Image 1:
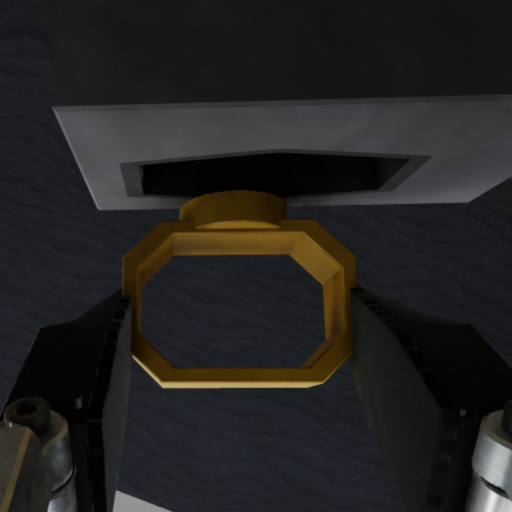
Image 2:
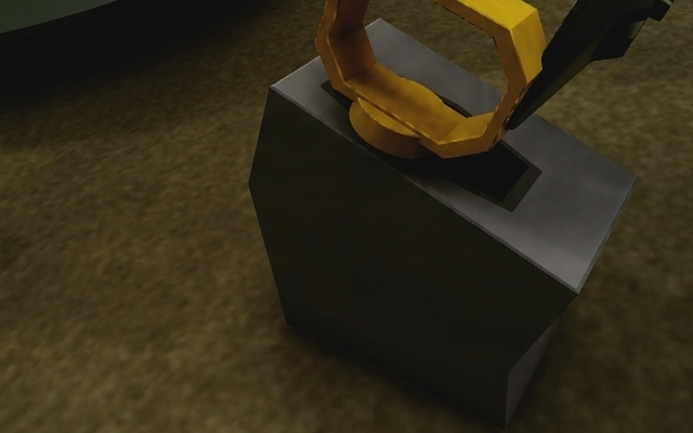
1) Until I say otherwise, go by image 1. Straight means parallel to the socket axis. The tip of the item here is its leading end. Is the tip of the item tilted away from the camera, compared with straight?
Yes
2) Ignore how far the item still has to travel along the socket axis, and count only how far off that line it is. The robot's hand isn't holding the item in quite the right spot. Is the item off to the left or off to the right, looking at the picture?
It's off to the left.
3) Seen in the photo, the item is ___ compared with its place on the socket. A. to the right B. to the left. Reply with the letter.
B
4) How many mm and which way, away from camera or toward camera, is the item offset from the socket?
10.6 mm away from the camera.
